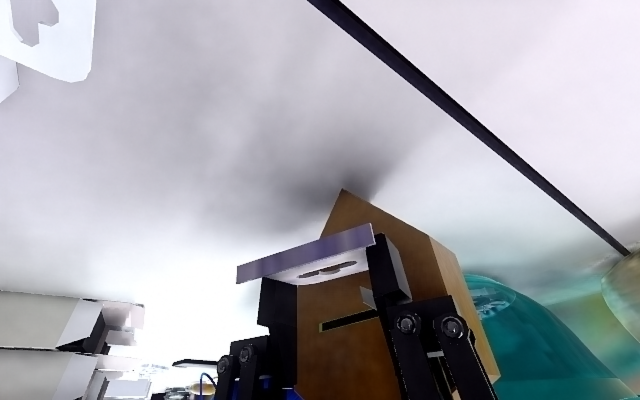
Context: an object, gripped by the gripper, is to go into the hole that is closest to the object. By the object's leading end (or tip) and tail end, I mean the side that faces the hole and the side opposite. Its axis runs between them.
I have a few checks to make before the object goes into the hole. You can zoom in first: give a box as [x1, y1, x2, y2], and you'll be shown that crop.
[250, 150, 500, 400]
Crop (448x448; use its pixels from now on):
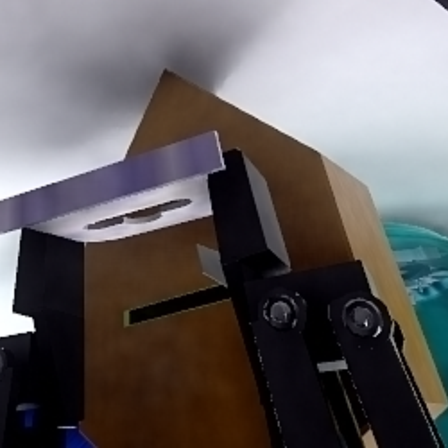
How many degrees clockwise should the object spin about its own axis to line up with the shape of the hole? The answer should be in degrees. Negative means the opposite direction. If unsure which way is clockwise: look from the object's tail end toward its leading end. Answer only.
-1
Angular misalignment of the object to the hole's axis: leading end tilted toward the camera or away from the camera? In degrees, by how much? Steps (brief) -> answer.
If it were straight, the object would be seen about 44° from end-on
It's seen about 28° from end-on
Its tail end leans 44 - 28 = 16° toward the camera, so its leading end points away from the camera
Answer: away, 16°
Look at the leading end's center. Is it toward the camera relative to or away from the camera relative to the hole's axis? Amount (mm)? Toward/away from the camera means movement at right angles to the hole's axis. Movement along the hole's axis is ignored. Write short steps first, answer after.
Leading end at (163, 224), hole at (189, 301)
Gap along the axis ≈ 17.9 mm
Pushed straight in, it lands at (209, 242)
Its miss has a component of 5.7 px toward the camera
Scale that way ≈ 3.19 px/mm
Offset = 5.7 / 3.19 = 1.8 mm
Answer: toward, 1.8 mm
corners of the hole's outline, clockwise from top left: (129, 310), (261, 272), (265, 289), (129, 324)
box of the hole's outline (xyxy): [129, 272, 265, 324]
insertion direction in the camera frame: [0.71, 0.41, 0.58]
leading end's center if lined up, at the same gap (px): (140, 288)
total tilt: 17°
